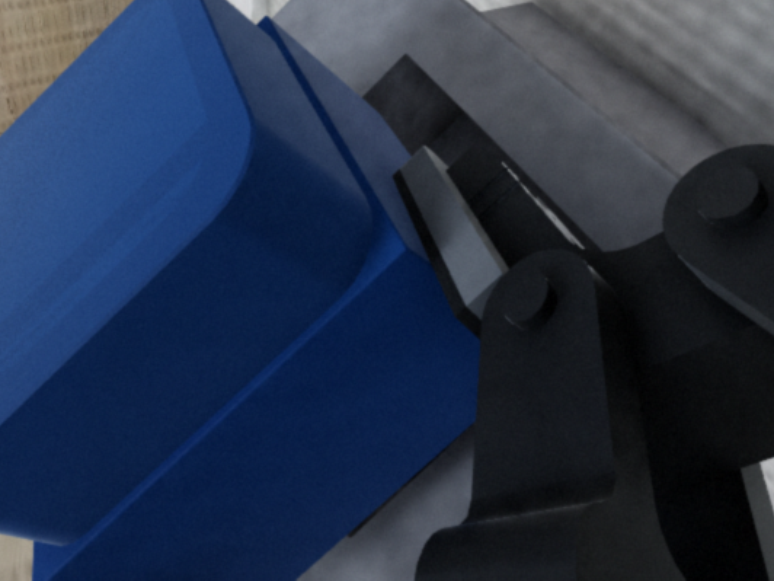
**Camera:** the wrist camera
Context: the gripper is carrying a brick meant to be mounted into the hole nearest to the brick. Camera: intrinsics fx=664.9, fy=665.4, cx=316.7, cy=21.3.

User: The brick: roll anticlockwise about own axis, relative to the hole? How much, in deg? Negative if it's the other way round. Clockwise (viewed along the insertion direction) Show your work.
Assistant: Across its leading end, its midline runs from [206, 429] to [447, 205]
Matched to the hole, that would run from [206, 432] to [445, 202]
So it's rolled about 1° clockwise
Answer: -1

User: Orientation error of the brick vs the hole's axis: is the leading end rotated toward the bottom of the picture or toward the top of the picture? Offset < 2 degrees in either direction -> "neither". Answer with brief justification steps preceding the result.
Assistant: Leading end at [323, 319]
50 mm back along its center line: [110, 203]
If it were straight, that would be at [120, 263]
The difference has a component of 51.4 px toward the top of the picture
At about 7.74 px/mm, that's 51.4 / 7.74 = 6.6 mm
Its tail end leans asin(6.6 / 50) = 8° that way, so its leading end points toward the bottom of the picture
Answer: down

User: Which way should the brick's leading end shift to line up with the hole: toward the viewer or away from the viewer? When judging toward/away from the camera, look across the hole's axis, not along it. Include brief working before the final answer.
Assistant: Leading end at [323, 319], hole at [382, 258]
Gap along the axis ≈ 7.8 mm
Pushed straight in, it lands at [345, 325]
Its miss has a component of 16.7 px away from the viewer
Scale that way ≈ 4.45 px/mm
Offset = 16.7 / 4.45 = 3.8 mm
Answer: toward

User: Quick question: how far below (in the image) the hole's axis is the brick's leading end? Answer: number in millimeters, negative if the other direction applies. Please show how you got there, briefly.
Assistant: Leading end at [323, 319], hole at [382, 258]
Gap along the axis ≈ 7.8 mm
Pushed straight in, it lands at [345, 325]
Its miss has a component of 75.7 px toward the bottom of the picture
Scale that way ≈ 5.45 px/mm
Offset = 75.7 / 5.45 = 13.9 mm
Answer: 13.9

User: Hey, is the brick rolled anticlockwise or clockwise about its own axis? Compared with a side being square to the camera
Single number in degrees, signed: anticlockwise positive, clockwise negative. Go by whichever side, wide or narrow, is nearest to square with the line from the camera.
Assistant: -31

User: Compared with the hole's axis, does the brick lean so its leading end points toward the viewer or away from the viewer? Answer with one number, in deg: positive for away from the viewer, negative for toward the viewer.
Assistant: -10

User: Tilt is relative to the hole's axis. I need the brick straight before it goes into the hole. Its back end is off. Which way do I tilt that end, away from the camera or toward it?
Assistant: Toward the camera.

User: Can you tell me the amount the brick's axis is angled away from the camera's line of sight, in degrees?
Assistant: 44

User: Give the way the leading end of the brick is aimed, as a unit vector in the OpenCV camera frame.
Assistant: [0.63, 0.57, 0.53]
